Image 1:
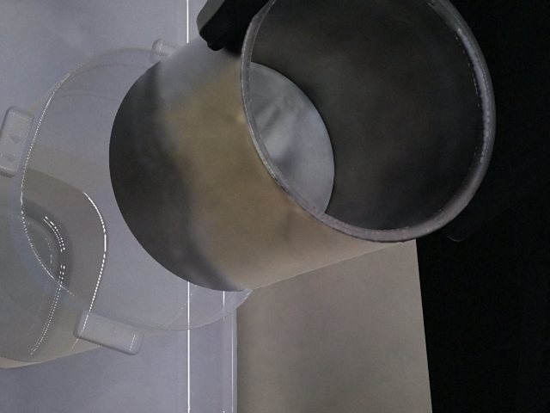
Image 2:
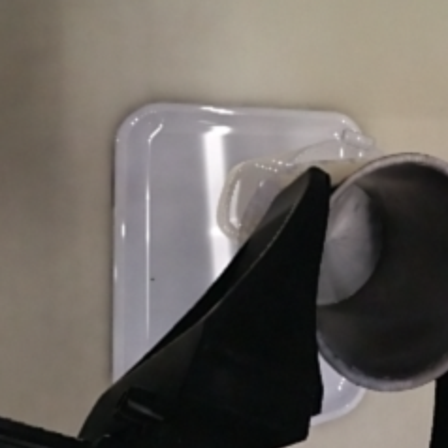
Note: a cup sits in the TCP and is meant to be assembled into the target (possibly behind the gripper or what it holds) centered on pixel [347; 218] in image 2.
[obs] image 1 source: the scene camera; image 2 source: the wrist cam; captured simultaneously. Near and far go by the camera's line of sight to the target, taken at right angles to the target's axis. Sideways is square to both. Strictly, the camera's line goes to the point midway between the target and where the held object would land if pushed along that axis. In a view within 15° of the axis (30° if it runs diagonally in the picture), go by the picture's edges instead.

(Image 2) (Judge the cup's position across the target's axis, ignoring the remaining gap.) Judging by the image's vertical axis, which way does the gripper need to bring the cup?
Up
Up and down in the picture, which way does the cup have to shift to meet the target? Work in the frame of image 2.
Up
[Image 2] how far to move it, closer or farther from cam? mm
farther, 15 mm
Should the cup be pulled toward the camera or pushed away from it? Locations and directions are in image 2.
pushed
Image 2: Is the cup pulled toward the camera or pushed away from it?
pulled
